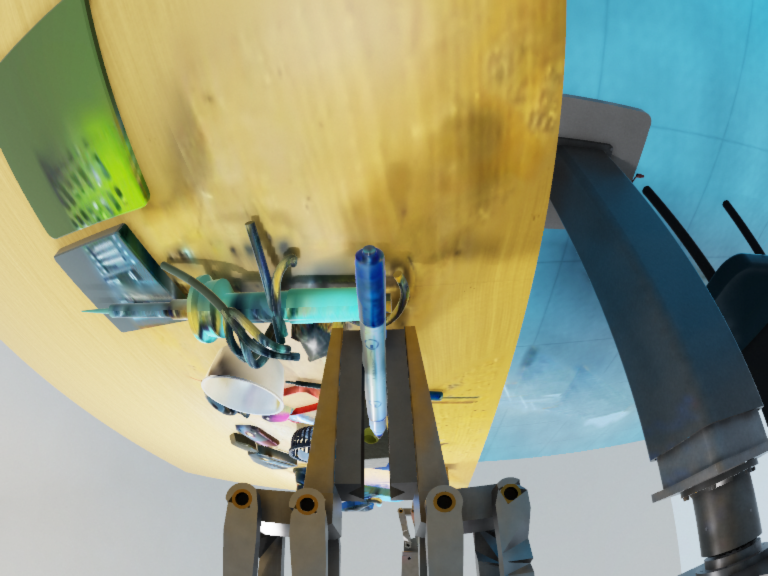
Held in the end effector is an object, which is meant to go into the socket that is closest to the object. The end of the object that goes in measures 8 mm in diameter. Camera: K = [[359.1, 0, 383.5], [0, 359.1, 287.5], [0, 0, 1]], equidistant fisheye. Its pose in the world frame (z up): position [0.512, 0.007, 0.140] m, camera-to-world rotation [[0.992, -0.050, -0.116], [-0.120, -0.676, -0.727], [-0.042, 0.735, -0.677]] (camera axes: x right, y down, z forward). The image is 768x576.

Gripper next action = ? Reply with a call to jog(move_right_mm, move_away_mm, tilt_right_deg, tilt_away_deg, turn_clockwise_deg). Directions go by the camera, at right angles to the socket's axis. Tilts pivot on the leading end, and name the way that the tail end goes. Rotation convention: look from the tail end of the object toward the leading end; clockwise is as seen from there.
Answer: jog(-5.1, 6.9, 10, -5, 0)
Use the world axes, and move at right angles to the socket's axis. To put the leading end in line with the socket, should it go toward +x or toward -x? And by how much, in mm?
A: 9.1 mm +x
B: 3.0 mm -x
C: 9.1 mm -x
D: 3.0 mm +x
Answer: B
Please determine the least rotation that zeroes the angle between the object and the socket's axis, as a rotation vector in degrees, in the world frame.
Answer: [8, -2, -9]
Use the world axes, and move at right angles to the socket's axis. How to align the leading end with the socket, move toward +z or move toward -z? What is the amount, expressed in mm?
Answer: 8.0 mm -z
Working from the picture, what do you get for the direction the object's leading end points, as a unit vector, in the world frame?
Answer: [-0.10, -0.99, 0.14]
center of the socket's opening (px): (370, 435)
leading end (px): (379, 438)
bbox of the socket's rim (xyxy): [362, 428, 379, 443]
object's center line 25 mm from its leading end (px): (377, 416)
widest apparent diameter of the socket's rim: 16 px
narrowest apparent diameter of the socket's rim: 15 px
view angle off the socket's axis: 19°
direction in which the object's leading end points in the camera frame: [0.01, 0.77, 0.64]
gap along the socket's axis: 19.6 mm
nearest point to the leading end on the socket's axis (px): (374, 424)
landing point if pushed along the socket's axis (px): (375, 448)
